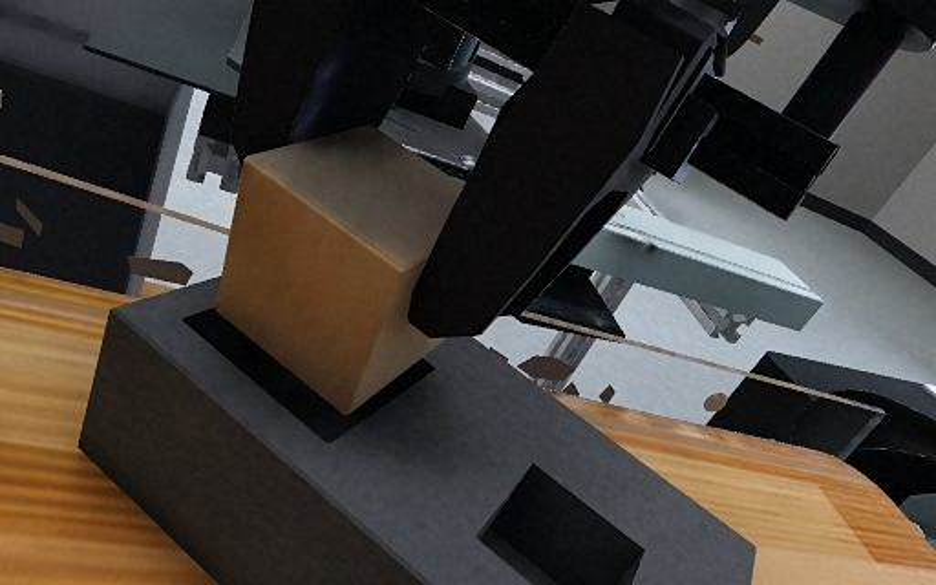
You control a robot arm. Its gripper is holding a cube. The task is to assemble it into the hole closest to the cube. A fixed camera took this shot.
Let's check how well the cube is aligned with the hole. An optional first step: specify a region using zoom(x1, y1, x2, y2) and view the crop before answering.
zoom(0, 40, 500, 540)
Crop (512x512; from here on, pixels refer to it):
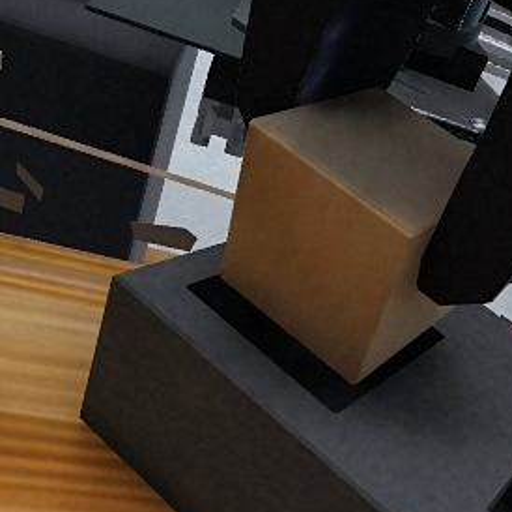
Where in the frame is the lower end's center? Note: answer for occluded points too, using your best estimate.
(344, 293)
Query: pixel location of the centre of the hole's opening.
(326, 313)
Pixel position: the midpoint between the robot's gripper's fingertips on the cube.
(373, 217)
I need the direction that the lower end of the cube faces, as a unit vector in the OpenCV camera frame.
[-0.35, 0.75, 0.56]
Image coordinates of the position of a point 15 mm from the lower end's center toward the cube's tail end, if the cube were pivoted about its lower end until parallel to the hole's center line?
(375, 223)
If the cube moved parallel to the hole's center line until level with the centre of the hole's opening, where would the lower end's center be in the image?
(338, 308)
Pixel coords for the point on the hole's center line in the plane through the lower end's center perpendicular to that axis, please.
(332, 298)
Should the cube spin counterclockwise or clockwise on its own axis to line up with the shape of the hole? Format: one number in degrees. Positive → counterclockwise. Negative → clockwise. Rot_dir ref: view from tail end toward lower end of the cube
-0.2
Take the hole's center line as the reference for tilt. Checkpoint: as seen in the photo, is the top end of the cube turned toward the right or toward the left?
left
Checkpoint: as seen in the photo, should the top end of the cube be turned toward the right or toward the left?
right
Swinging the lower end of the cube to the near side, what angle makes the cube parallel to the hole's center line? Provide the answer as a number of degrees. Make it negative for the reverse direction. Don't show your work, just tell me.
+6.6
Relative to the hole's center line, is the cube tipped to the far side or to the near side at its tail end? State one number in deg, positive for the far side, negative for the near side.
-6.6
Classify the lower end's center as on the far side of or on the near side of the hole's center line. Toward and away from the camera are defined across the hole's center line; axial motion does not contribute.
Far side
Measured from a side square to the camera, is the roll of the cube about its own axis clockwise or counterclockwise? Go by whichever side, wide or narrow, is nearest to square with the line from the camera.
Clockwise
